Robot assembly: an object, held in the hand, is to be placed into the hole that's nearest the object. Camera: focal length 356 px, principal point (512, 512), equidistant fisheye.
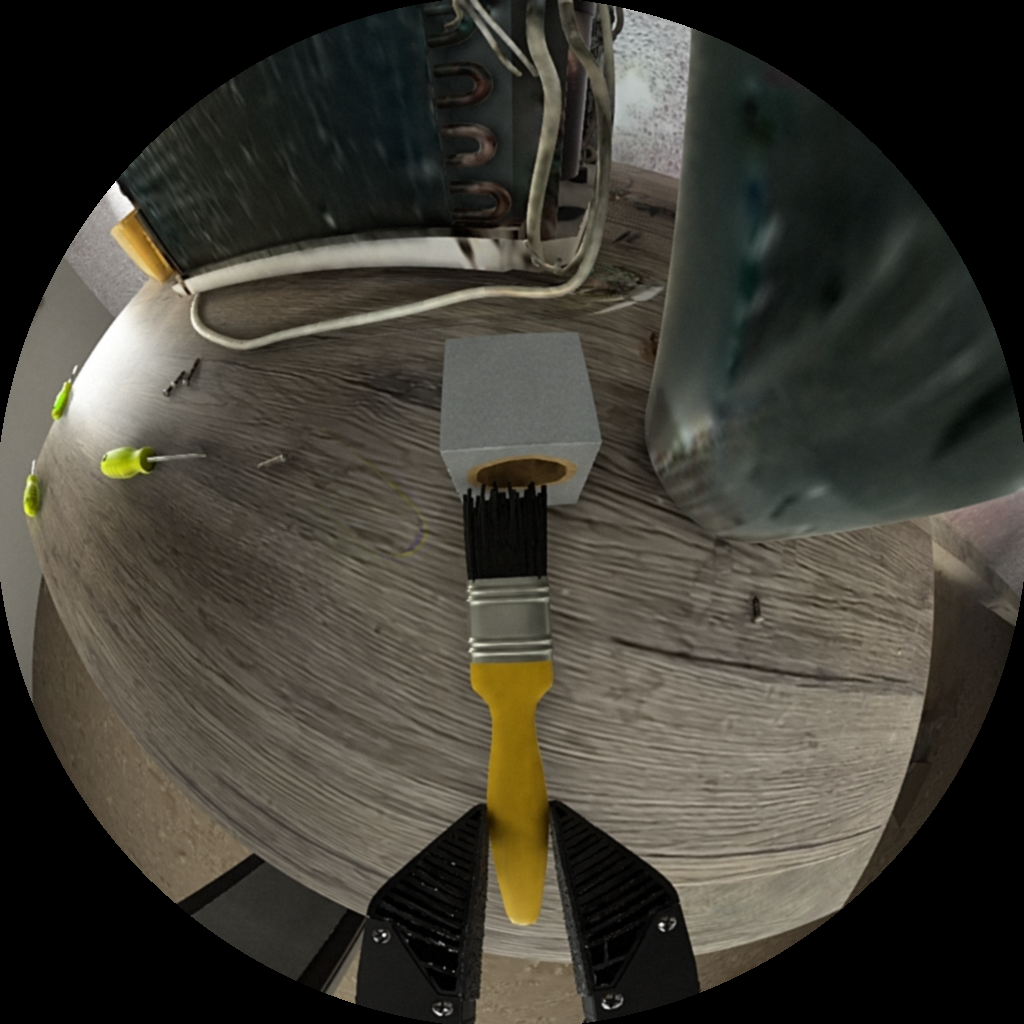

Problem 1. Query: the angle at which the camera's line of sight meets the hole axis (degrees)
66°
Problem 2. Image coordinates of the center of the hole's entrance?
(521, 474)
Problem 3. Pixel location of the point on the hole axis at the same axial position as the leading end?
(522, 484)
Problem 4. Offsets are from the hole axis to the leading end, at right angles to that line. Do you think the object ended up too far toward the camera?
No
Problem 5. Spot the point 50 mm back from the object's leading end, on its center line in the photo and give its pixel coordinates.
(509, 639)
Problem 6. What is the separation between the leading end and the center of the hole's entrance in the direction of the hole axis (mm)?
4.0 mm
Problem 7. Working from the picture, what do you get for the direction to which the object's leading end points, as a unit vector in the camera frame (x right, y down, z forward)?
[-0.04, -0.95, 0.31]
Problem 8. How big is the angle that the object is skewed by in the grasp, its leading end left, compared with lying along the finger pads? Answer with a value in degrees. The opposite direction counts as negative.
-1
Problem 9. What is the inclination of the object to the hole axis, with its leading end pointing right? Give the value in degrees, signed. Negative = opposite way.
1
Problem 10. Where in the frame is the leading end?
(503, 488)
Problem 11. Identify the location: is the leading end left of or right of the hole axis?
Left
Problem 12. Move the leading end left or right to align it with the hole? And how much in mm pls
Right, 6.3 mm
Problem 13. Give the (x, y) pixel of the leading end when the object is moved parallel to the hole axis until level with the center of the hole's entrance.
(503, 477)
